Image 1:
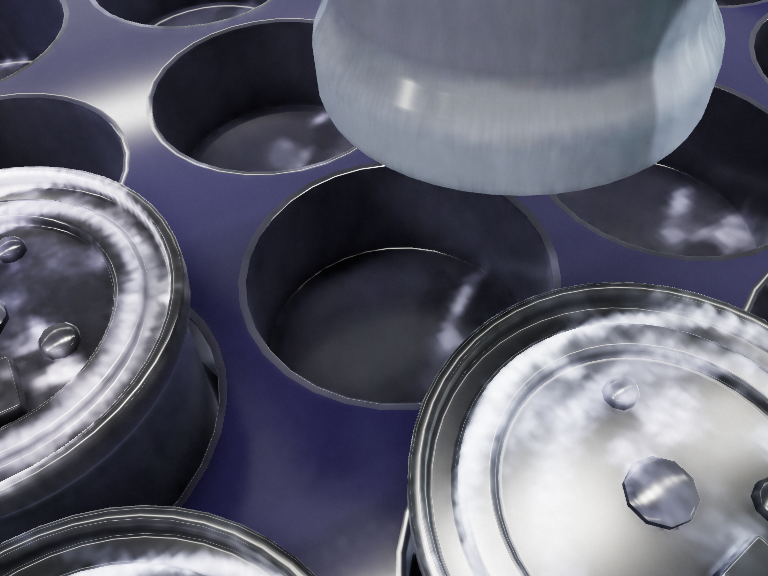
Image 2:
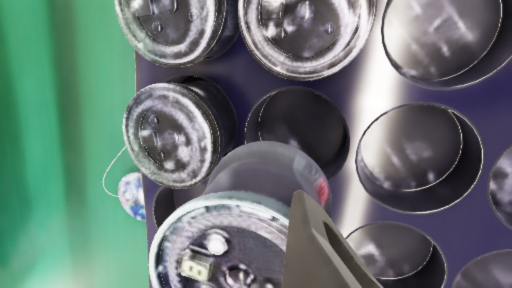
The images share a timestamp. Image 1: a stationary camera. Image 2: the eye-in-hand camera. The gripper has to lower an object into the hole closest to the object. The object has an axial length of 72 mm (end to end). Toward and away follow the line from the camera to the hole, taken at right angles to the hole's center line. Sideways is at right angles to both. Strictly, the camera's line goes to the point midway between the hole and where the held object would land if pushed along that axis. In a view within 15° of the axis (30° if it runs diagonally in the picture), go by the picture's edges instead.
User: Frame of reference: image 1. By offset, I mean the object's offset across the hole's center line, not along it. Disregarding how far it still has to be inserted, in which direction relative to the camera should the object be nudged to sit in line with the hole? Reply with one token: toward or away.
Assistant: toward
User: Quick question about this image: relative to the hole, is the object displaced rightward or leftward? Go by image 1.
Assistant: It's displaced rightward.
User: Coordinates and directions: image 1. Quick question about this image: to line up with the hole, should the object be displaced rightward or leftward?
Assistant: It should be displaced leftward.
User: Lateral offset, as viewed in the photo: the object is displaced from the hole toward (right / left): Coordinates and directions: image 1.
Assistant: Right
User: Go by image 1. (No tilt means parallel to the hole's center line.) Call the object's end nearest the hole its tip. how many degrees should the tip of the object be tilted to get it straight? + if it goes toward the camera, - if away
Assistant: -3°
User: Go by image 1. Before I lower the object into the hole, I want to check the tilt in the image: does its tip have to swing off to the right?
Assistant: No
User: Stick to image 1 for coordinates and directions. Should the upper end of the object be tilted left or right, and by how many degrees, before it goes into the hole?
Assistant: Right, 2 degrees
